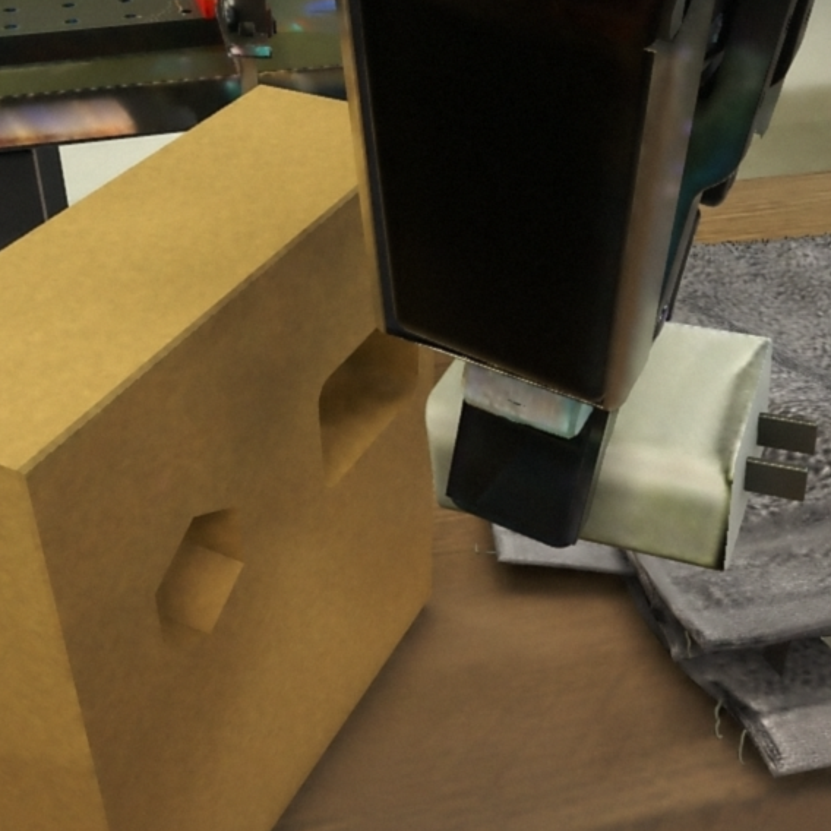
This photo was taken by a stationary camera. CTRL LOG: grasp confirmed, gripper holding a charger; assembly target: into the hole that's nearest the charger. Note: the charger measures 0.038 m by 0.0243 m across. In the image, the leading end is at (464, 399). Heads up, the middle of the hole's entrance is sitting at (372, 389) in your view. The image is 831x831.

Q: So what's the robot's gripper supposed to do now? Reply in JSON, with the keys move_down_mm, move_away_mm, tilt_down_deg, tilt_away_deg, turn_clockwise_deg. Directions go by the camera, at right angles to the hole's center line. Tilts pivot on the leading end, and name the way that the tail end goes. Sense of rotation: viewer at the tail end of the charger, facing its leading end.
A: {"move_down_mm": 3.0, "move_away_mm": 17.5, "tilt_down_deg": 6, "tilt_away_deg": 0, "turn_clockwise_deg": -1}
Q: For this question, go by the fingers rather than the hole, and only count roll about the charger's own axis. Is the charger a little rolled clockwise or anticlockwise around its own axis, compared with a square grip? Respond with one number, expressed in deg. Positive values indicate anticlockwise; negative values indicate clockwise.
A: 1.8
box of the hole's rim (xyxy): [317, 284, 418, 500]
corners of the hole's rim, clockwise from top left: (418, 284), (418, 389), (323, 500), (317, 388)
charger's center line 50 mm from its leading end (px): (762, 452)
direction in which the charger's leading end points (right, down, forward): [-0.91, -0.16, 0.39]
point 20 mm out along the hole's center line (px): (466, 417)
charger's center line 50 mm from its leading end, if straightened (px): (754, 484)
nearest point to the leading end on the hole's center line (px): (489, 424)
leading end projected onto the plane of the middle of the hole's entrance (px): (340, 362)
